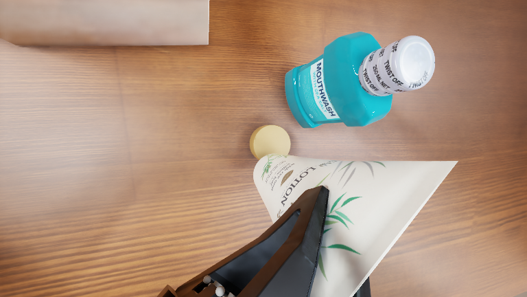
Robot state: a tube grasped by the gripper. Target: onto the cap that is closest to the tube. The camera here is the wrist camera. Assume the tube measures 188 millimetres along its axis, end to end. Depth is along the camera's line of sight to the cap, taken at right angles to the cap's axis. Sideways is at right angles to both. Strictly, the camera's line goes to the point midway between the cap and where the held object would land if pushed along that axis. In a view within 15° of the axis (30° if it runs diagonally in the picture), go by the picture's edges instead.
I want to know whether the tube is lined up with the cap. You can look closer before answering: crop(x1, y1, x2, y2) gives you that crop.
crop(210, 80, 380, 250)
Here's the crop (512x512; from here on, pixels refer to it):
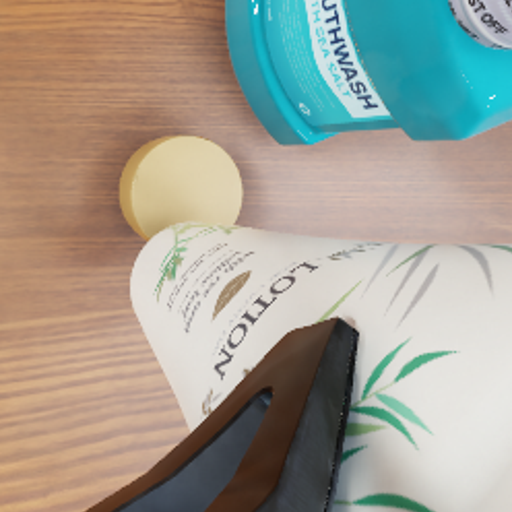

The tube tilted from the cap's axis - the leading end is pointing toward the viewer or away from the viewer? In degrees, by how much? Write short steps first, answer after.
Leading end at [193, 285]
50 mm back along its center line: [227, 307]
If it were straight, that would be at [242, 314]
The difference has a component of 16.6 px toward the viewer
At about 3.01 px/mm, that's 16.6 / 3.01 = 5.5 mm
Its tail end leans asin(5.5 / 50) = 6° that way, so its leading end points away from the viewer
So: 6° away

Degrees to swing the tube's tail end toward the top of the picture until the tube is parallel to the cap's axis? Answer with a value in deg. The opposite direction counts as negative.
0

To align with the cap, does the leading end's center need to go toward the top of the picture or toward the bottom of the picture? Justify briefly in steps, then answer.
Leading end at [193, 285], cap at [188, 194]
Gap along the axis ≈ 15.7 mm
Pushed straight on, it lands at [181, 278]
Its miss has a component of 80.4 px toward the bottom of the picture
Scale that way ≈ 2.52 px/mm
Offset = 80.4 / 2.52 = 31.9 mm
So: up

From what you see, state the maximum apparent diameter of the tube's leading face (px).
128

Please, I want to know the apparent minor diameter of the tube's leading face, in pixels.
123

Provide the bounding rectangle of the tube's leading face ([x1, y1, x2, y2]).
[130, 221, 254, 348]

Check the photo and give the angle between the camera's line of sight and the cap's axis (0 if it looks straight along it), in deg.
18
